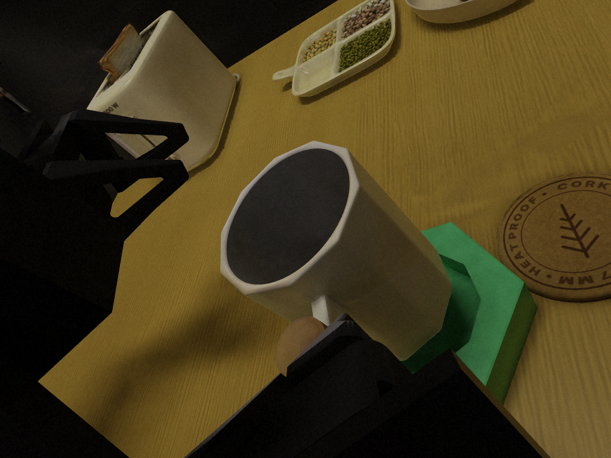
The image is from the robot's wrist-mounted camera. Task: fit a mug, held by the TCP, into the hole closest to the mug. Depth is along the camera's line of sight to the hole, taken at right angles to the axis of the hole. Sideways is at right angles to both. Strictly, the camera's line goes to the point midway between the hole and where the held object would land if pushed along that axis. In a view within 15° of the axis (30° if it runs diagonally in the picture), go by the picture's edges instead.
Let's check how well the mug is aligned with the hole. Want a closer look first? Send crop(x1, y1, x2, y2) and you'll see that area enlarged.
crop(230, 80, 590, 440)
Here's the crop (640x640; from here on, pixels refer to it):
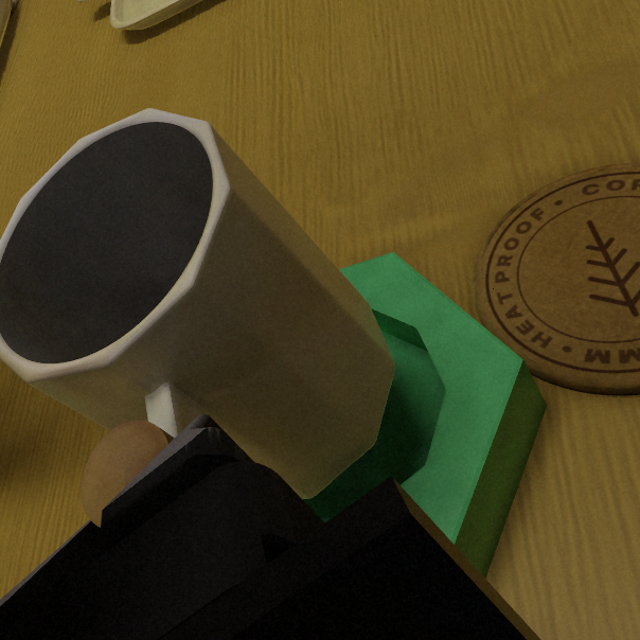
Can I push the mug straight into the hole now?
Not yet. Swing the mug's top 4° to the right, pivoting on its leading end. Shift the mug 7 mm to the right. Then guide it straight in.
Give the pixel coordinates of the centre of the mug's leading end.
(280,388)
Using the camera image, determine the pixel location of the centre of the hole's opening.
(322,405)
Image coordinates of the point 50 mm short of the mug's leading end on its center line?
(203,326)
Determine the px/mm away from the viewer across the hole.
2.3
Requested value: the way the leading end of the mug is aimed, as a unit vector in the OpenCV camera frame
[0.60, 0.49, 0.64]
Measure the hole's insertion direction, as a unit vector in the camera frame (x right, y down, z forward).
[0.56, 0.55, 0.62]
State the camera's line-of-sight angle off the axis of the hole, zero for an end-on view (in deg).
35°
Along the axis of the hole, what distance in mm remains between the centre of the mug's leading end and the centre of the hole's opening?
25 mm
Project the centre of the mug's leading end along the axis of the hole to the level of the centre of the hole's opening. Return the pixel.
(311,419)
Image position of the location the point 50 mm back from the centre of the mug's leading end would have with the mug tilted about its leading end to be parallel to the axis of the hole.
(208,315)
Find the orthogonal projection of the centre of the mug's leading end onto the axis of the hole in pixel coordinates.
(292,373)
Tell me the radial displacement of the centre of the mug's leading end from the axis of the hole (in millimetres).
7 mm
